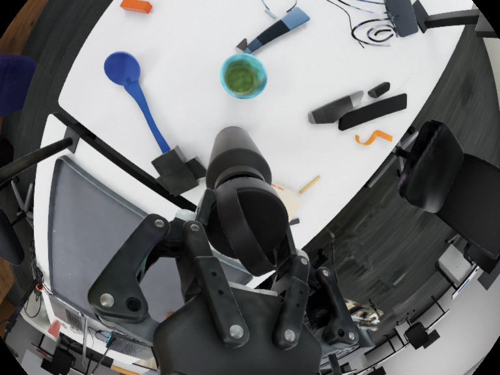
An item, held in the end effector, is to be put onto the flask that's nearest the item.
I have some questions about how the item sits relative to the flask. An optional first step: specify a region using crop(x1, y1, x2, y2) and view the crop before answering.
crop(150, 140, 340, 330)
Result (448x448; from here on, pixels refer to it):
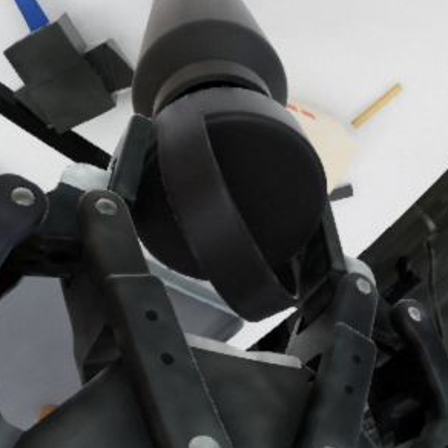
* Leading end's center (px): (223,171)
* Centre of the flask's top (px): (216,135)
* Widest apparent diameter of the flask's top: 130 px
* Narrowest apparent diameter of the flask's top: 114 px
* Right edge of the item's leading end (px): (310,155)
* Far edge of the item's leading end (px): (235,241)
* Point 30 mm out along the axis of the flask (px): (224,176)
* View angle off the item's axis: 29 degrees
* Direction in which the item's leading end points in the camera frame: [-0.12, -0.37, 0.92]
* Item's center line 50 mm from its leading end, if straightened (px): (242,277)
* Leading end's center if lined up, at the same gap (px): (224,177)
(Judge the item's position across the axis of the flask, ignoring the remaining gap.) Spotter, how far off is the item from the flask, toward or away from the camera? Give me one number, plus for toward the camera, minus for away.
+3 mm
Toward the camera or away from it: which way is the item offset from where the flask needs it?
Toward
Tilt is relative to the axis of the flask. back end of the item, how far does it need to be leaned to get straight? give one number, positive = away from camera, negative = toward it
+3°
